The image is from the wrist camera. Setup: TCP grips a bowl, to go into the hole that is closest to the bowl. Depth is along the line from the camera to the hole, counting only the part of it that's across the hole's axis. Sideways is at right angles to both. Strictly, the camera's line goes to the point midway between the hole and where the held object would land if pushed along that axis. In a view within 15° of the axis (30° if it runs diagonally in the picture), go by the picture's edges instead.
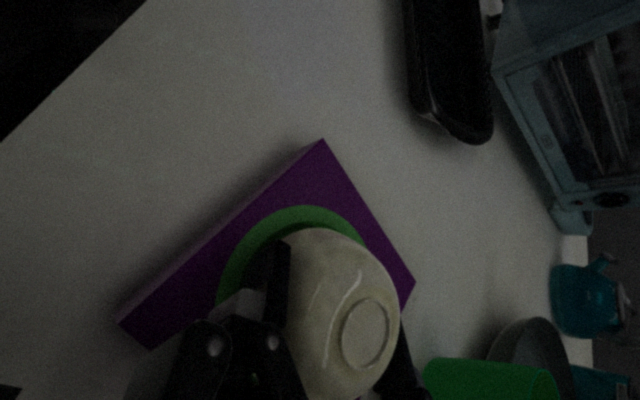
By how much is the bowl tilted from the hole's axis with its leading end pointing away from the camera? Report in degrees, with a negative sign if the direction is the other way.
+1

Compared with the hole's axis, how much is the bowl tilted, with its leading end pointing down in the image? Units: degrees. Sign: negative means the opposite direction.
-6
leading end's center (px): [315, 307]
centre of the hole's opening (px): [312, 302]
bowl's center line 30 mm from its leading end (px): [355, 327]
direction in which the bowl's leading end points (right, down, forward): [-0.59, 0.03, 0.81]
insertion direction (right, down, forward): [-0.62, 0.13, 0.77]
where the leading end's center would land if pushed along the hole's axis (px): [308, 306]
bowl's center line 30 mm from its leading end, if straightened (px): [357, 319]
